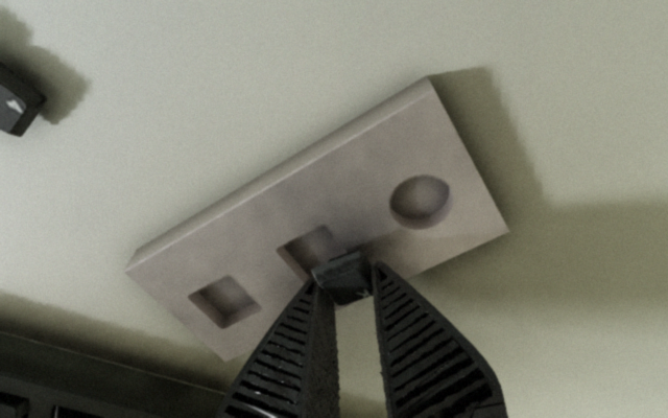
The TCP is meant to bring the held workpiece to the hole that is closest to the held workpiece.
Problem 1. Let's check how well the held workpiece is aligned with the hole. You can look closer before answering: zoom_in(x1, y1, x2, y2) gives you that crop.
zoom_in(270, 120, 490, 340)
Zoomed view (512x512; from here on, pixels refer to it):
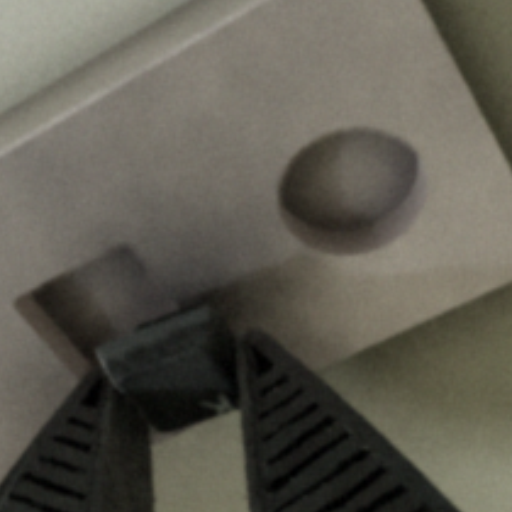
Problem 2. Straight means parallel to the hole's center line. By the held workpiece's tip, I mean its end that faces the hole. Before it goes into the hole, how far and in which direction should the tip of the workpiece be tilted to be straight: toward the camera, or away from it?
8° away from the camera
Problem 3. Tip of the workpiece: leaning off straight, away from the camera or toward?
Toward
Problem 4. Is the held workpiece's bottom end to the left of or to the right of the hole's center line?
right
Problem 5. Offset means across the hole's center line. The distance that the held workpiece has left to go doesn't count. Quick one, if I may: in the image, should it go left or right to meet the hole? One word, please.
left
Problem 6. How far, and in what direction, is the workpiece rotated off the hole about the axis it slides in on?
4 degrees clockwise
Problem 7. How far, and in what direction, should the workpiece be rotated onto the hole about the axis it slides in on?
4 degrees counterclockwise
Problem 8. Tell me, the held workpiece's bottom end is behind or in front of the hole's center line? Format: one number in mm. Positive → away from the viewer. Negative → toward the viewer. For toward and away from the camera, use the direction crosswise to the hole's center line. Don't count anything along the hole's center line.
0.4
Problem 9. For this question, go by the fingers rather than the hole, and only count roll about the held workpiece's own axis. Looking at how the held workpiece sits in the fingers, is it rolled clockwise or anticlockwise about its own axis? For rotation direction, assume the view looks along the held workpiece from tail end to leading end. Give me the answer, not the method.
anticlockwise
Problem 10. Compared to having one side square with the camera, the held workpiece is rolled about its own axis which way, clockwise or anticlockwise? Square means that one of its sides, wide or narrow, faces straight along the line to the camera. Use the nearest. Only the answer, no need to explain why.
anticlockwise
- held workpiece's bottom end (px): (181, 337)
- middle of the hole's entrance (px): (105, 319)
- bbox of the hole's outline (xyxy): [9, 239, 200, 391]
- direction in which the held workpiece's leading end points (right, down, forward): [0.01, -0.64, 0.77]
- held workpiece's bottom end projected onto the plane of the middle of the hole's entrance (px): (181, 323)
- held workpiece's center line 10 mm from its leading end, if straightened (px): (183, 385)
